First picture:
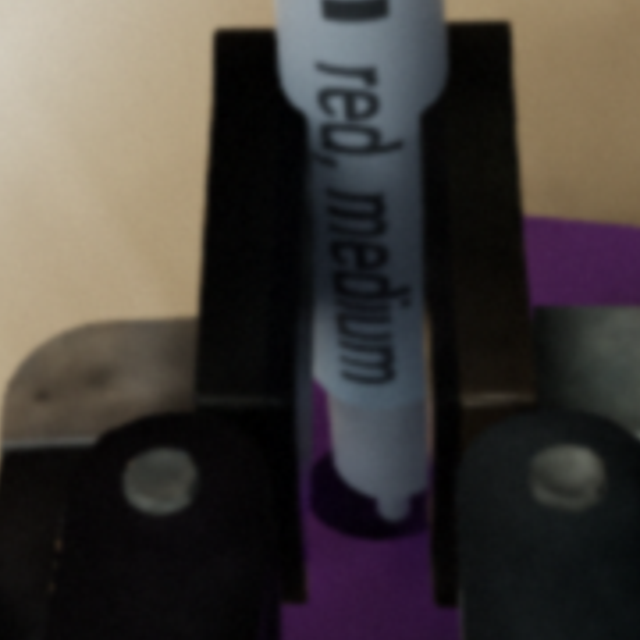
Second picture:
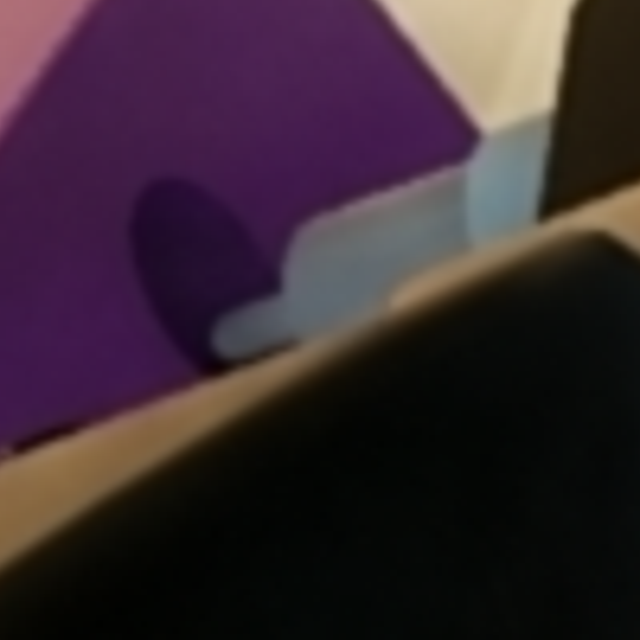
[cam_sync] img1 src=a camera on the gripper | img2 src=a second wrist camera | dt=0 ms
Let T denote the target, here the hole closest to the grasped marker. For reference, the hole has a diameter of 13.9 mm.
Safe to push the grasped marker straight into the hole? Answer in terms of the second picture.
No. Tilt the grasped marker's rear end 10 deg up in the image and 11 deg away from the camera, pivoting on its leading end. Shift the grasped marker 3 mm up in the image and 3 mm away from the camera. Then slide it straight in.
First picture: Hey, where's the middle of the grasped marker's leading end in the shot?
(394, 514)
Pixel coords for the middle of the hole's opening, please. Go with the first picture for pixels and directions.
(385, 485)
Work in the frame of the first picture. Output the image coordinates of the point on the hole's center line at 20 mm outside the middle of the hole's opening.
(366, 296)
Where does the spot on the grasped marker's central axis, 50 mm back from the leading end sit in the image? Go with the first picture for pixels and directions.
(367, 105)
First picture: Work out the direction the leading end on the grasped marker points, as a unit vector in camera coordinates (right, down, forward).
[0.11, 0.66, 0.75]
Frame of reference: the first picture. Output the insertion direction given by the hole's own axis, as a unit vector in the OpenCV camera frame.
[0.13, 0.82, 0.56]
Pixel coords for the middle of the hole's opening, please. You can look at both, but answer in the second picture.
(212, 285)
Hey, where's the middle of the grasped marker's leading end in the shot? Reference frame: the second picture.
(218, 342)
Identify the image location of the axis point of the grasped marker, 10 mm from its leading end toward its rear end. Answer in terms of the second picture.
(353, 294)
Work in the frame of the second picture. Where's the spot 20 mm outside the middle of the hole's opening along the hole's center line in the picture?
(485, 113)
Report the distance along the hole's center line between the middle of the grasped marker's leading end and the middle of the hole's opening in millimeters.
0 mm
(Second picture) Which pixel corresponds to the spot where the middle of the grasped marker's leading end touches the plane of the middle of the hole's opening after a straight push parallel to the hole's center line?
(215, 344)
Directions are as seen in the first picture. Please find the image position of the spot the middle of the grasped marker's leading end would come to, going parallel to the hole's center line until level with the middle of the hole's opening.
(394, 516)
